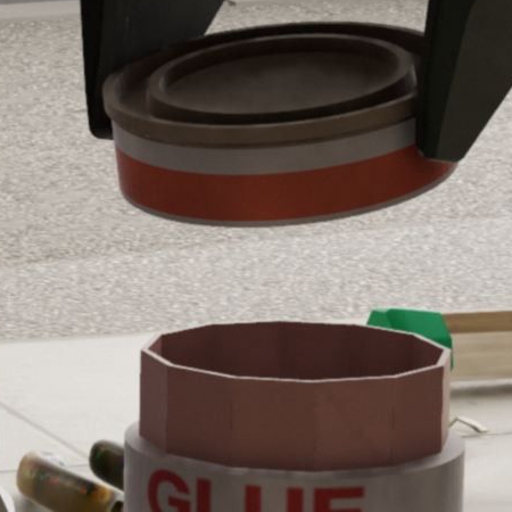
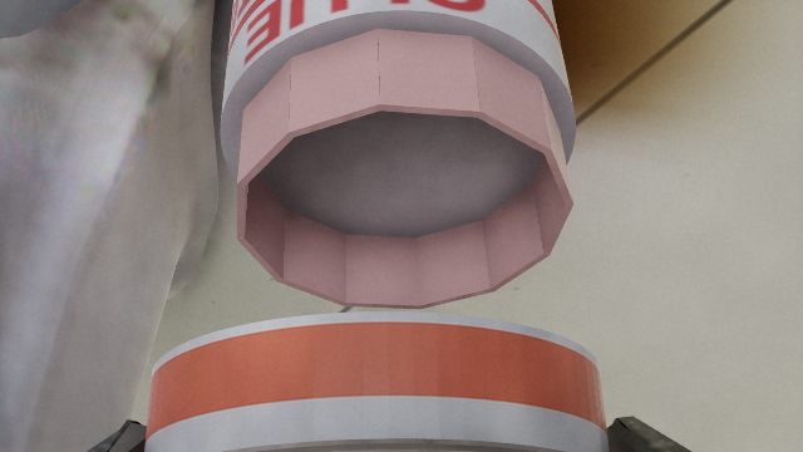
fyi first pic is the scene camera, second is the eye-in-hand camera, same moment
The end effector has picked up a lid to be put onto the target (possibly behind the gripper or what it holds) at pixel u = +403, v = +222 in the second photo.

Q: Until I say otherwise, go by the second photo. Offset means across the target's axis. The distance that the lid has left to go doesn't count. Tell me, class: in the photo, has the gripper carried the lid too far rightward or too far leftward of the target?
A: It has carried it too far leftward.
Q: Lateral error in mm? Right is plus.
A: -5 mm
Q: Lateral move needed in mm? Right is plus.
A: 5 mm
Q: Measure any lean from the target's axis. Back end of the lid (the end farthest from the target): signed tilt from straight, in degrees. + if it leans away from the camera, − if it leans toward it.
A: 12°
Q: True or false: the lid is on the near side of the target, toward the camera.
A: True
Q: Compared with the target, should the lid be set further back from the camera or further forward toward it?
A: Further back
